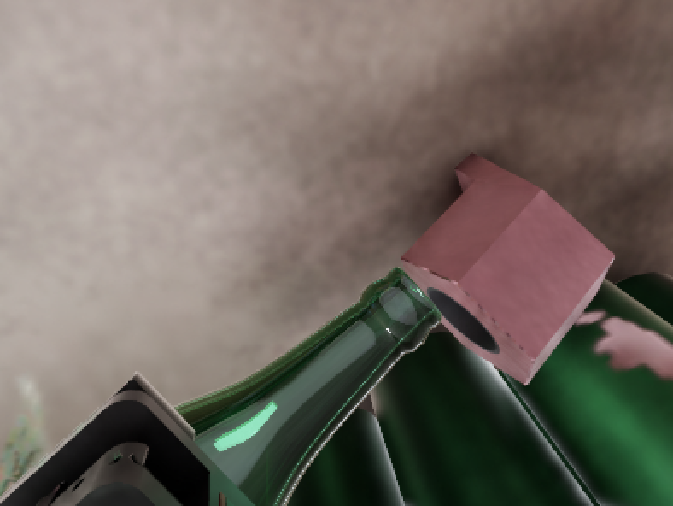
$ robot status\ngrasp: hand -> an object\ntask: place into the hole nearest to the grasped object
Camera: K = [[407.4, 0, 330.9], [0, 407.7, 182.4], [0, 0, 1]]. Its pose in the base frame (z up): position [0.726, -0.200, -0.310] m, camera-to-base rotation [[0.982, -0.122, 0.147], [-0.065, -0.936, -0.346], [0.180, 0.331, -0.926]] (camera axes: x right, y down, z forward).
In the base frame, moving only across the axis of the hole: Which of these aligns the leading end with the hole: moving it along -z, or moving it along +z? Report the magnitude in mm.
+z, 12 mm

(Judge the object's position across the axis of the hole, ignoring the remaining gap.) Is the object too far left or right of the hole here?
left

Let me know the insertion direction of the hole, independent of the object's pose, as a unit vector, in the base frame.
[0.82, 0.47, -0.33]

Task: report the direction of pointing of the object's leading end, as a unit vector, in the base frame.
[0.84, 0.53, -0.15]

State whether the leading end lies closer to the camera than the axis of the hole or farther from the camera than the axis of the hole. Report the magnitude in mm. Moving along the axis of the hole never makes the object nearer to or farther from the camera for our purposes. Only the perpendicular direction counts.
Unclear from this view: somewhere between 9 mm closer and 2 mm farther. A closer look or another angle would help.

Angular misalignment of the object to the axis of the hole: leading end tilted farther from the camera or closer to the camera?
Closer

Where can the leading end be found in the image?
[419, 290]

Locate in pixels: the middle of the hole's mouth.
[460, 320]

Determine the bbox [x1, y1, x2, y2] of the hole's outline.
[429, 290, 496, 351]

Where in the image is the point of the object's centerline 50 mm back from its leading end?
[321, 378]

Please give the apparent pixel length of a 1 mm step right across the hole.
2.9

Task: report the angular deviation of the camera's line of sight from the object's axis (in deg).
86°

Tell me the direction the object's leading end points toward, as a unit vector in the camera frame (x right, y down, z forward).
[0.76, -0.65, 0.07]

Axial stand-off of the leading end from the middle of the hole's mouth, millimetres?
3 mm

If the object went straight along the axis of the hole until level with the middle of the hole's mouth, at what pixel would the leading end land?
[424, 286]

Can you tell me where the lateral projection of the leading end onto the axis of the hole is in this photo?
[456, 325]

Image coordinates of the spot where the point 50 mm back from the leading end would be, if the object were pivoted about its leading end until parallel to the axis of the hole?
[326, 391]
